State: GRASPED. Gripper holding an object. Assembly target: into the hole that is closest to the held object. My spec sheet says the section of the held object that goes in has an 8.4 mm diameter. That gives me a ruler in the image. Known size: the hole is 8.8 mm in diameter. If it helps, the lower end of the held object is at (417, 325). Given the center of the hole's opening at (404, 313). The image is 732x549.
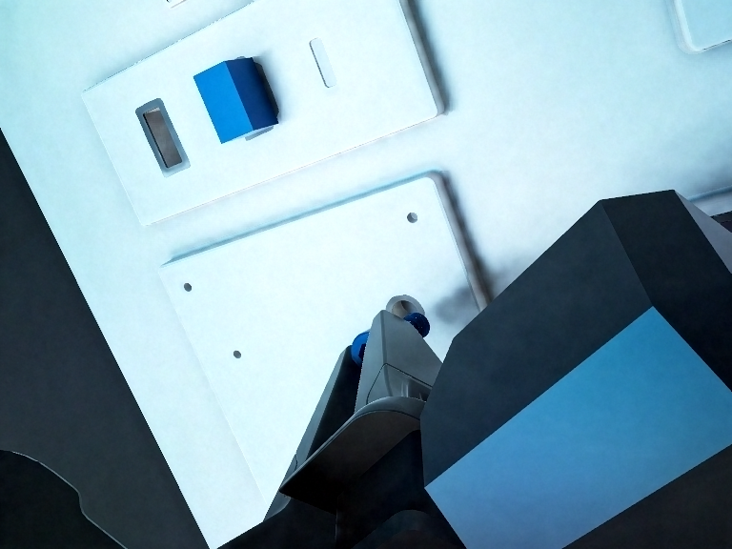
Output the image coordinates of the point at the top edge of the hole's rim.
(405, 300)
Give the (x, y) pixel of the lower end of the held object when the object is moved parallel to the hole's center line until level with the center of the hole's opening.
(427, 311)
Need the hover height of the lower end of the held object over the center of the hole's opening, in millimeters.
10.6 mm
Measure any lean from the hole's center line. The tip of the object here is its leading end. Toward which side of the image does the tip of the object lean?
Right
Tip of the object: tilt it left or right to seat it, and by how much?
Left by 12°
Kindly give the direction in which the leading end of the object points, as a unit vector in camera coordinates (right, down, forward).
[0.52, -0.21, 0.83]
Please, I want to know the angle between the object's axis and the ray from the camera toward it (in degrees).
32 degrees
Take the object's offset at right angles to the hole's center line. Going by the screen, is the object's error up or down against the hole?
The error is up on the screen.
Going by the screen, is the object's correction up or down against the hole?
The correction is down on the screen.
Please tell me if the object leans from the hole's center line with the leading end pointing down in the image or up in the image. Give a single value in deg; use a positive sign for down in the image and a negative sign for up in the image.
6
